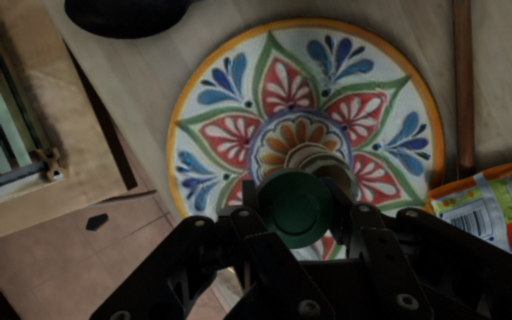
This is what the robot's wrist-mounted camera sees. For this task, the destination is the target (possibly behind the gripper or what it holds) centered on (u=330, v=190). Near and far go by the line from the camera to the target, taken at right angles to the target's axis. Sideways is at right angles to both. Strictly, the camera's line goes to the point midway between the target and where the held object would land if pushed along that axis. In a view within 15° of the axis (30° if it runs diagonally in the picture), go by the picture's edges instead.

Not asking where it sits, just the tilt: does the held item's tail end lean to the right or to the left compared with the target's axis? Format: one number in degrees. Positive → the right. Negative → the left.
3.4

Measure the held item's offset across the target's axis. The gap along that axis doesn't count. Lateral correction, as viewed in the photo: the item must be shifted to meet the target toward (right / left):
Right
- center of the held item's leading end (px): (289, 202)
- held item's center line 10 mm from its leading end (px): (292, 208)
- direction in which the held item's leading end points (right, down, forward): [-0.06, -0.17, 0.98]
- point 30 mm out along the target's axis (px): (344, 205)
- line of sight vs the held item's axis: 20.4 degrees
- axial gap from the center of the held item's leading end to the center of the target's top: 15.6 mm
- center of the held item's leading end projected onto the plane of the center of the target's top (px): (287, 195)
